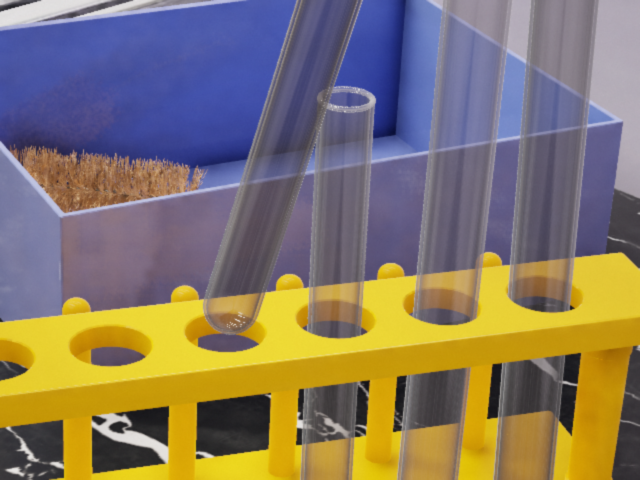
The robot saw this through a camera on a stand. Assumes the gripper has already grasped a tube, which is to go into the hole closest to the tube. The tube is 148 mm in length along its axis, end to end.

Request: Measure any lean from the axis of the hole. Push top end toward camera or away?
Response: away
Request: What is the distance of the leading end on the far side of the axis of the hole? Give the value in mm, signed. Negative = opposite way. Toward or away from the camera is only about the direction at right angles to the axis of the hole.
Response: -9.0
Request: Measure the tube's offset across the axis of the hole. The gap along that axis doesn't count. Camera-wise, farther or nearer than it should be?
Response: Nearer
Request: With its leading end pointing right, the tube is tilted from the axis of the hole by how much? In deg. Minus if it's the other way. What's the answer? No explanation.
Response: -13
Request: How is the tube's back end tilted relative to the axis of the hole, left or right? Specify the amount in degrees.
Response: right, 13°
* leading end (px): (224, 328)
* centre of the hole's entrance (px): (225, 331)
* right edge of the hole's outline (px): (265, 332)
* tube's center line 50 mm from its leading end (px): (274, 173)
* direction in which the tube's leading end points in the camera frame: [-0.28, 0.82, 0.51]
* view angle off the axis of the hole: 61°
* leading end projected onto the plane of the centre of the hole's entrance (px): (223, 347)
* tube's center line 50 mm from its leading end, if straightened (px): (229, 158)
